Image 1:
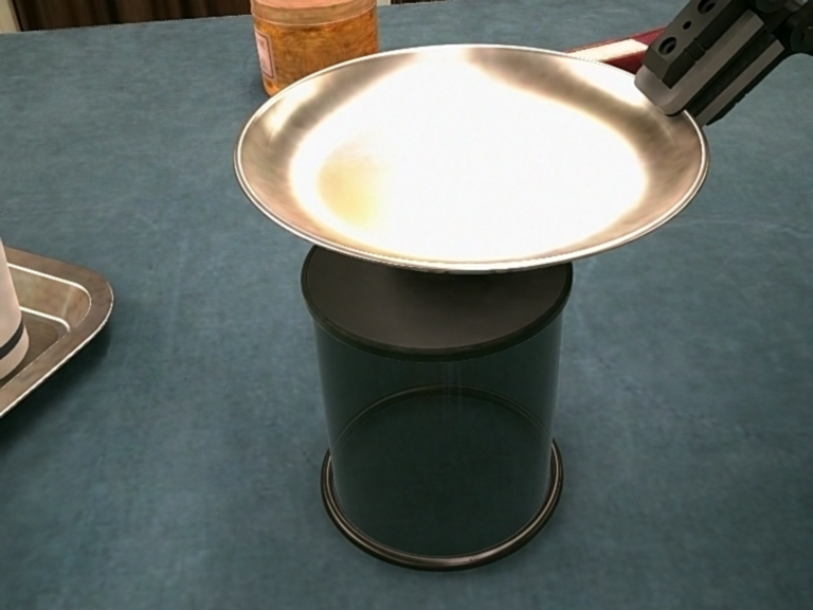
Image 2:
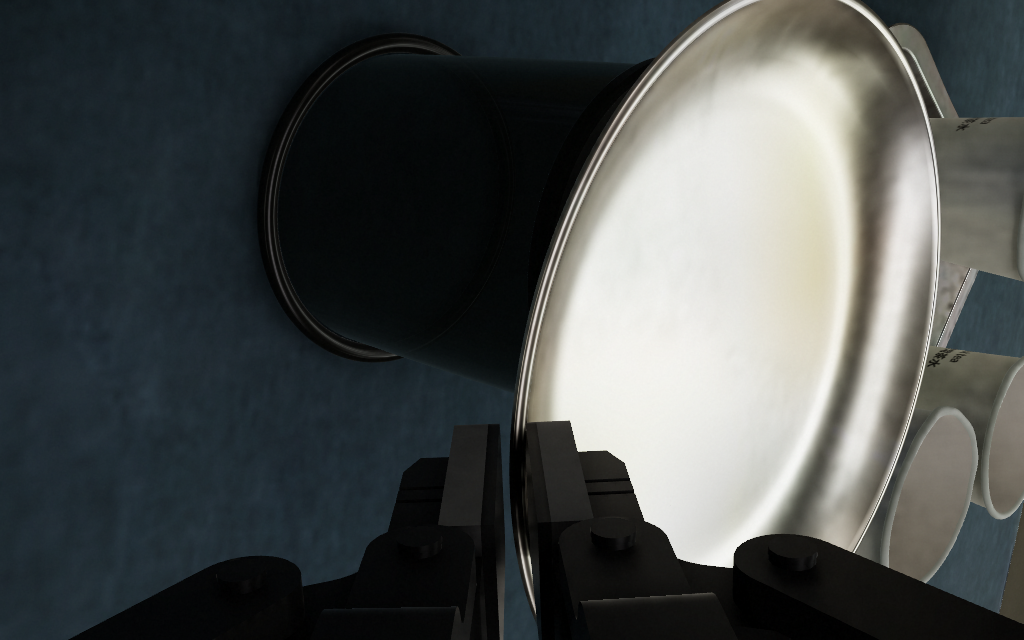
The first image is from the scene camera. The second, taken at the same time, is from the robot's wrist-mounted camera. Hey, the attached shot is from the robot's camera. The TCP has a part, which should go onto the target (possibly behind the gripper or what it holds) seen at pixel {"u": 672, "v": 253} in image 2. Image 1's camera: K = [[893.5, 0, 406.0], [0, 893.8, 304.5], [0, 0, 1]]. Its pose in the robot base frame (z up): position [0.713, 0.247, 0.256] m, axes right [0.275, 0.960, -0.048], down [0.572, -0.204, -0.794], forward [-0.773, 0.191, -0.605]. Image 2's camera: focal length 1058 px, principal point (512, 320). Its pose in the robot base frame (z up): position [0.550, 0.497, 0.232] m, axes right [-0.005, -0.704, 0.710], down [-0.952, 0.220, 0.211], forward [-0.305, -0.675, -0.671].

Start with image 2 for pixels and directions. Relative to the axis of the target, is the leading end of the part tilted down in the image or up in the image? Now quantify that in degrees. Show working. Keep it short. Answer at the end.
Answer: Leading end at (716, 348)
10 mm back along its center line: (759, 360)
If it were straight, that would be at (759, 360)
The difference has a component of 0.1 px up in the image
At about 5.16 px/mm, that's 0.1 / 5.16 = 0.0 mm
Its tail end leans asin(0.0 / 10) = 0° that way
Answer: 0°
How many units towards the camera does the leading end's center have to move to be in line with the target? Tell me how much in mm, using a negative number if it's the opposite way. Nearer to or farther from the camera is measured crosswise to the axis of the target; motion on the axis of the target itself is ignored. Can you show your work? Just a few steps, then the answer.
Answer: Image 2: leading end at (716, 348), target at (672, 253)
Image 1: leading end at (467, 172), target at (435, 264)
Let g be the gap along the axis, d the offset away from image 2's camera, and s the offset downward in image 2
s ≈ 17.4 mm
In image 2 it looks 12.5 mm out along the axis: 0.82 g + 0.57 d - 0.03 s = 12.5
In image 1 it looks 10.7 mm across the axis (right is positive): -1.0 d + 0.06 s = 10.7
Solving: g = 22.6 mm, d = -9.7 mm
Answer: -9.7
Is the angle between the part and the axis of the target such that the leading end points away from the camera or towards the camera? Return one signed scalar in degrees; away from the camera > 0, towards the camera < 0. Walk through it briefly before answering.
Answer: Leading end at (716, 348)
10 mm back along its center line: (759, 360)
If it were straight, that would be at (759, 360)
The difference has a component of 0.3 px towards the camera
At about 2.57 px/mm, that's 0.3 / 2.57 = 0.1 mm
Its tail end leans asin(0.1 / 10) = 1° that way, so its leading end points away from the camera
Answer: 1
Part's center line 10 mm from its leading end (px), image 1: (467, 143)
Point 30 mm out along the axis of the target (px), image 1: (432, 179)
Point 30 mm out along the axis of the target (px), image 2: (793, 278)
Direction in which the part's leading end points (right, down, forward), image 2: [-0.70, -0.21, 0.68]
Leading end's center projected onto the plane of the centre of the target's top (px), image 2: (628, 324)
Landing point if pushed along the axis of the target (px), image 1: (467, 233)
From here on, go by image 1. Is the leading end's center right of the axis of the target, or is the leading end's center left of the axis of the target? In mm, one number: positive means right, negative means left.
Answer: 10.3
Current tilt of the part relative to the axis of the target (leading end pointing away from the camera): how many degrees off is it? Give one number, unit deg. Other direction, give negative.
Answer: 0
